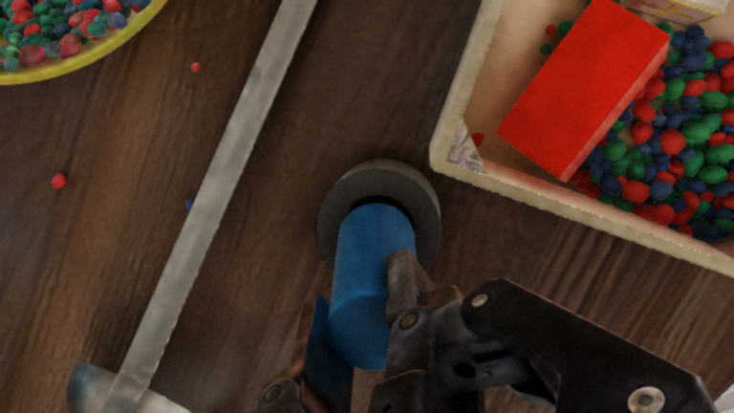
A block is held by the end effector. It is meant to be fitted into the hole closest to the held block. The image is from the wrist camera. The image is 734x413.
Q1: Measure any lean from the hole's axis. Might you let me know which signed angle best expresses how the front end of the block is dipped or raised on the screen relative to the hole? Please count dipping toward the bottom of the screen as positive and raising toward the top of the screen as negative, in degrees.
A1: -15°
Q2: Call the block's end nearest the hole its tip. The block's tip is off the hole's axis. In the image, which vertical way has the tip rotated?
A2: Up
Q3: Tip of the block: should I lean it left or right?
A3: Right.
